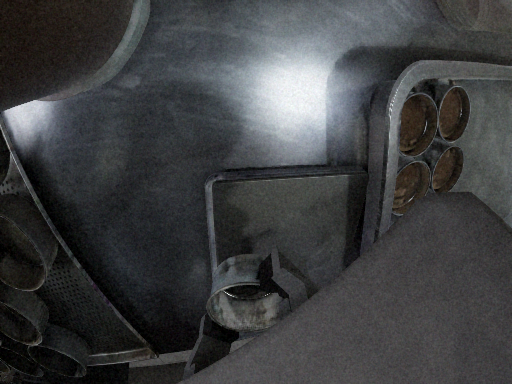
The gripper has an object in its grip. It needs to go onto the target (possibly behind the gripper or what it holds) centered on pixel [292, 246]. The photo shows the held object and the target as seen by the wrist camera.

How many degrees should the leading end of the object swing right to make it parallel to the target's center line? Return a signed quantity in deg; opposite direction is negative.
-10.5
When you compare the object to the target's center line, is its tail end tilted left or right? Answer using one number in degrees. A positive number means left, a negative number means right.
10.5
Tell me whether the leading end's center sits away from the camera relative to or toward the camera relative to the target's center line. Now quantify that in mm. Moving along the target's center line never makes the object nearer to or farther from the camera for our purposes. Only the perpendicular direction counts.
Toward, 12.0 mm
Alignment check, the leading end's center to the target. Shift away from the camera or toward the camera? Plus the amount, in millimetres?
Away, 12.0 mm
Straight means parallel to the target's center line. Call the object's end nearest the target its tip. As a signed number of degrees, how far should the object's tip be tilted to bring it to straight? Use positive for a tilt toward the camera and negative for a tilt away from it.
+3.6°
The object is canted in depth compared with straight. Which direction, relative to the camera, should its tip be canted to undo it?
Toward the camera
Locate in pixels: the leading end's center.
(248, 277)
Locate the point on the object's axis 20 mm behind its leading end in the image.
(248, 305)
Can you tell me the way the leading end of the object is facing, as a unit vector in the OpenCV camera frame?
[-0.03, -0.46, 0.89]
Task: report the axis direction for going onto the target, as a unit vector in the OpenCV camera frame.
[-0.22, -0.45, 0.86]
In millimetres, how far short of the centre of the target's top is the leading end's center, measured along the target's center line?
22.5 mm
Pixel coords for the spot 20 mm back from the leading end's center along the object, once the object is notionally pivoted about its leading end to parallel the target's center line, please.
(256, 304)
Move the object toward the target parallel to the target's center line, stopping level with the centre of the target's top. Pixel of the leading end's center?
(241, 252)
